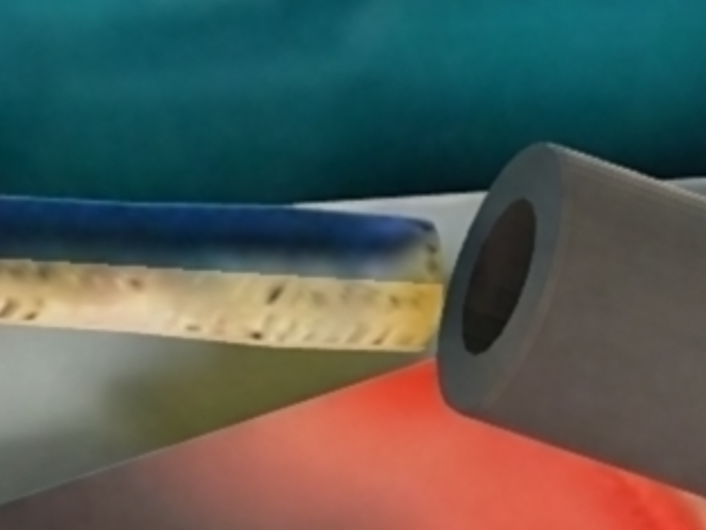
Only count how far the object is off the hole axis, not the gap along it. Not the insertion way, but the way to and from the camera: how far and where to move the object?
0.6 mm closer to the camera

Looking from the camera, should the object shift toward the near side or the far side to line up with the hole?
Near side

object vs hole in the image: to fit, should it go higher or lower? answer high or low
high

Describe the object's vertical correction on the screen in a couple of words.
Move it up

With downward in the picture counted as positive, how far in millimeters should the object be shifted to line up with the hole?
-1.9 mm

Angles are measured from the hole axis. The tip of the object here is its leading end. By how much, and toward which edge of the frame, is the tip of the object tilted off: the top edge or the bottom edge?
14.9° toward the top edge

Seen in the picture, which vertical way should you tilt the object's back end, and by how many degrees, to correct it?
Up, 14.9°

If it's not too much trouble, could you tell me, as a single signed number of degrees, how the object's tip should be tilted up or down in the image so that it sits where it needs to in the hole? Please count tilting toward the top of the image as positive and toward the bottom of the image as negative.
-14.9°
